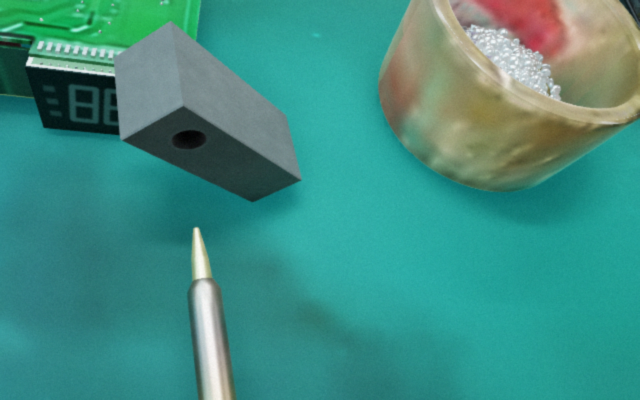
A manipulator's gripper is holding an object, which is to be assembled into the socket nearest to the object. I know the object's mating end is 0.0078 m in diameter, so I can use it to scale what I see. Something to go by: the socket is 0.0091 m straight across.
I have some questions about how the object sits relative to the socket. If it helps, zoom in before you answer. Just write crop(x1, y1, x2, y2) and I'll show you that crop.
crop(40, 80, 310, 350)
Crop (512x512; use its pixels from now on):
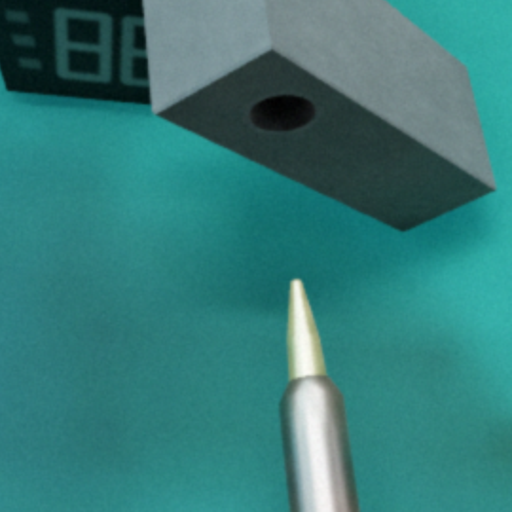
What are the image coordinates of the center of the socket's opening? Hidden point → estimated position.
[282, 113]
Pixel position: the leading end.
[295, 279]
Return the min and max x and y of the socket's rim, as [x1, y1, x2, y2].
[249, 95, 315, 131]
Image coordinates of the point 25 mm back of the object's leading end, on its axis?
[320, 473]
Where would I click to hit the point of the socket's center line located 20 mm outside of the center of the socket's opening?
[301, 240]
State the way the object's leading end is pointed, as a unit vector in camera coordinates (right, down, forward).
[-0.22, -0.88, 0.42]
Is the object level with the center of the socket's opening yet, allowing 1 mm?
no
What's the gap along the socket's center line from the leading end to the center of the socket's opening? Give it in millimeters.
26.4 mm
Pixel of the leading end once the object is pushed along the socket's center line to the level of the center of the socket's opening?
[270, 106]
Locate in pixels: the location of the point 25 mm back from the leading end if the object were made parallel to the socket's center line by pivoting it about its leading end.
[323, 473]
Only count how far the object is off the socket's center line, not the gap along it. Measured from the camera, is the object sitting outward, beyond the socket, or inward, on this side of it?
Inward
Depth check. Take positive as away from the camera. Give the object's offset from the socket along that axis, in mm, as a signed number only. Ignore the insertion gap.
-2.2
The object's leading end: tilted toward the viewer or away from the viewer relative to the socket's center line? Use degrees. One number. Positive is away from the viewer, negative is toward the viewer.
1
